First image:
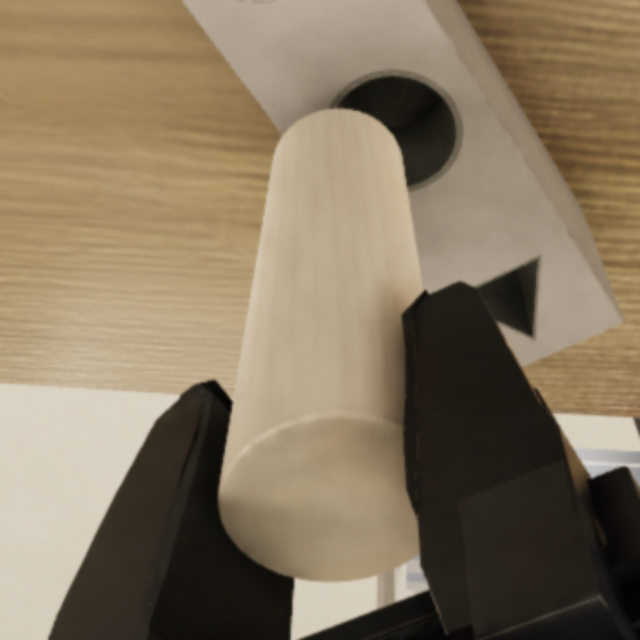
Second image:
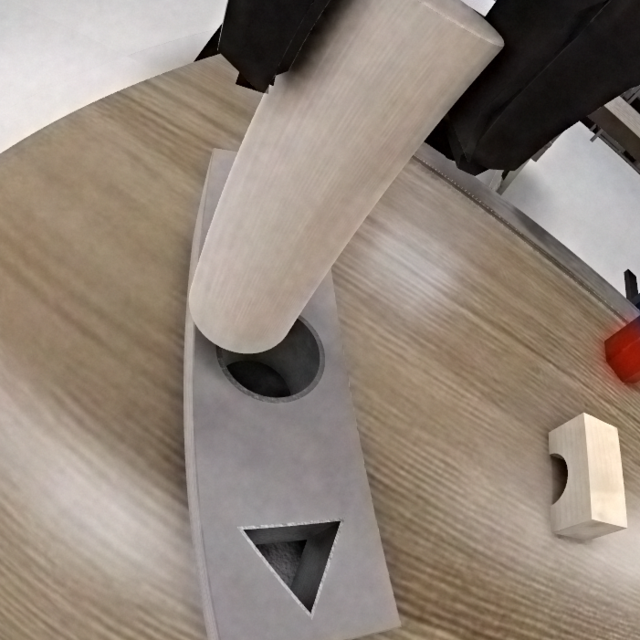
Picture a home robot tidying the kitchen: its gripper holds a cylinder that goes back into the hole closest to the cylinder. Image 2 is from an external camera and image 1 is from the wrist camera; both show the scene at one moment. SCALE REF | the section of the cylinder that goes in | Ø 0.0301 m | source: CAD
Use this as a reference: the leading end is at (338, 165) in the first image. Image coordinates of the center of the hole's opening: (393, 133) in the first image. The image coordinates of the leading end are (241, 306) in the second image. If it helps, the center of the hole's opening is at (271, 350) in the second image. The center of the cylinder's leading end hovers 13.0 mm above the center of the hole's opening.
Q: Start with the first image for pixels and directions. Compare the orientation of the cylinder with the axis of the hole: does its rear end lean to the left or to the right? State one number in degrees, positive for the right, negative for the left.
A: 4
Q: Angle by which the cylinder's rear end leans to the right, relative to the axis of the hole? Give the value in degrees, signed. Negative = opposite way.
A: 4
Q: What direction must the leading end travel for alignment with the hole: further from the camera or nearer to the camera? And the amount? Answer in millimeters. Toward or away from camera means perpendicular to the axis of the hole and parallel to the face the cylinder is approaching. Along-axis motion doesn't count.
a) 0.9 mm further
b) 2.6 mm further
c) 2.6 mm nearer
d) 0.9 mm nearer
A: c
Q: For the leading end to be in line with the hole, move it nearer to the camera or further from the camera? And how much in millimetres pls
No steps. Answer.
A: 2.6 mm nearer
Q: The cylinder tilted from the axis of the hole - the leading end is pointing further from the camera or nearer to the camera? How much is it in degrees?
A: 2° further
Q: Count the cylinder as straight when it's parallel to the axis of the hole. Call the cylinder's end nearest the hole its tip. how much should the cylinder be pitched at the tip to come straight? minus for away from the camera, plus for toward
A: +2°
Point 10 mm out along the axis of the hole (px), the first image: (393, 153)
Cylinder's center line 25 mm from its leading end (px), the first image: (338, 225)
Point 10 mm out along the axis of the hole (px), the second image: (280, 331)
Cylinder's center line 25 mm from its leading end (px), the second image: (270, 246)
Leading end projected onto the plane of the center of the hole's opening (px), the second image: (233, 332)
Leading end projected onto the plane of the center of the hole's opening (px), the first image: (341, 139)
